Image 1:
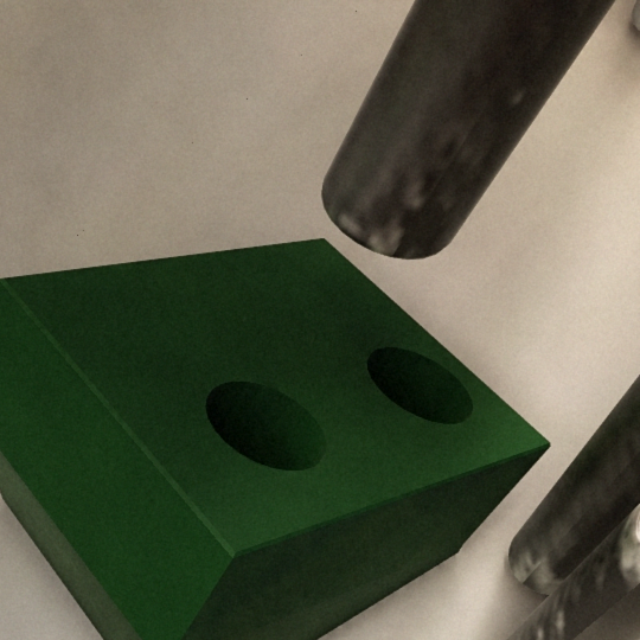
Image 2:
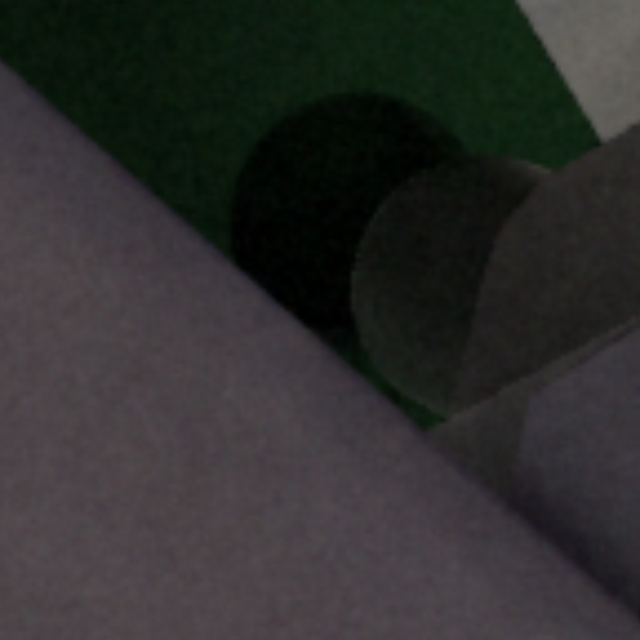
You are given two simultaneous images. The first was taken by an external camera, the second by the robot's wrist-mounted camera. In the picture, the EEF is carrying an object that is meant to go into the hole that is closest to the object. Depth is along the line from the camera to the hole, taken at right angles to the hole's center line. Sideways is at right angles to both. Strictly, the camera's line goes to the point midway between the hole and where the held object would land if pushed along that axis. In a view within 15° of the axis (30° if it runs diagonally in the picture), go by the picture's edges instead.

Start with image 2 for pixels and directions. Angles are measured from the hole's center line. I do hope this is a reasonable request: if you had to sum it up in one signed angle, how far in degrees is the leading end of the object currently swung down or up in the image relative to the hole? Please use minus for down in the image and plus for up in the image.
+5°

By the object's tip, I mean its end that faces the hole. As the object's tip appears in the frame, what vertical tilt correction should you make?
Tip tilted down

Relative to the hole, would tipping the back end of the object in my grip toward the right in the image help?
No
